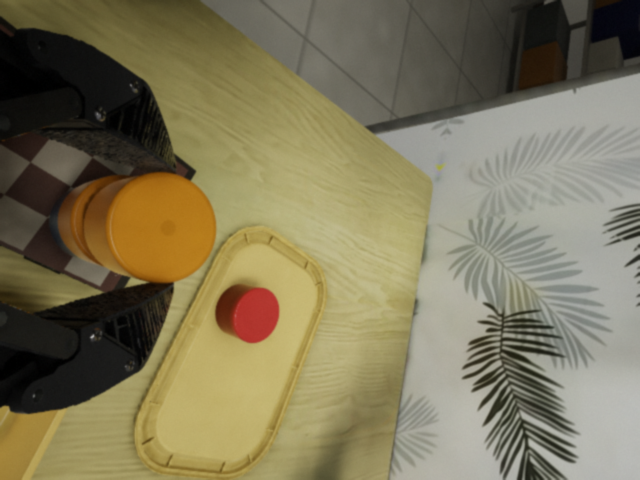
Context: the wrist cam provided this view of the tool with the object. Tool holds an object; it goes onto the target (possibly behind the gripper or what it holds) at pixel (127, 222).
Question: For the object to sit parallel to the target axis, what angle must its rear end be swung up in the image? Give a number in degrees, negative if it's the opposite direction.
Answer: -0.2

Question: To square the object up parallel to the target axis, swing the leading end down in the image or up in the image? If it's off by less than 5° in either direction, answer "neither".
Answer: neither

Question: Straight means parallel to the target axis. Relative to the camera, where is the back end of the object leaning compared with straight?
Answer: Away from the camera

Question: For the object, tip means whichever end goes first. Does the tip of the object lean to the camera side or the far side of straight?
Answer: It leans to the camera side, by 1.5°.

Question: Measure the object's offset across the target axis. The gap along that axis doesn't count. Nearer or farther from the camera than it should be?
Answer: farther

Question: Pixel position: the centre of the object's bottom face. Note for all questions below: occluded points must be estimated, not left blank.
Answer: (138, 227)

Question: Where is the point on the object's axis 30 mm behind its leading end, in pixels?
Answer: (162, 228)

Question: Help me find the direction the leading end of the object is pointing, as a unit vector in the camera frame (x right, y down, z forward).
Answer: [-0.72, -0.03, 0.69]

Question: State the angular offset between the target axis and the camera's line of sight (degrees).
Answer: 17.4°

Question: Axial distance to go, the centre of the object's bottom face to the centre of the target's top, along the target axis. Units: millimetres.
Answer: 11.0 mm

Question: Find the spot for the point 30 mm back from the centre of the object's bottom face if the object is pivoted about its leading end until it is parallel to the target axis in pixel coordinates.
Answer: (160, 228)

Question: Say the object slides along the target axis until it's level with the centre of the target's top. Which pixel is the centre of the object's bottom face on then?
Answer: (132, 227)

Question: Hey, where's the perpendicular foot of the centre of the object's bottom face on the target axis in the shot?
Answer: (133, 222)
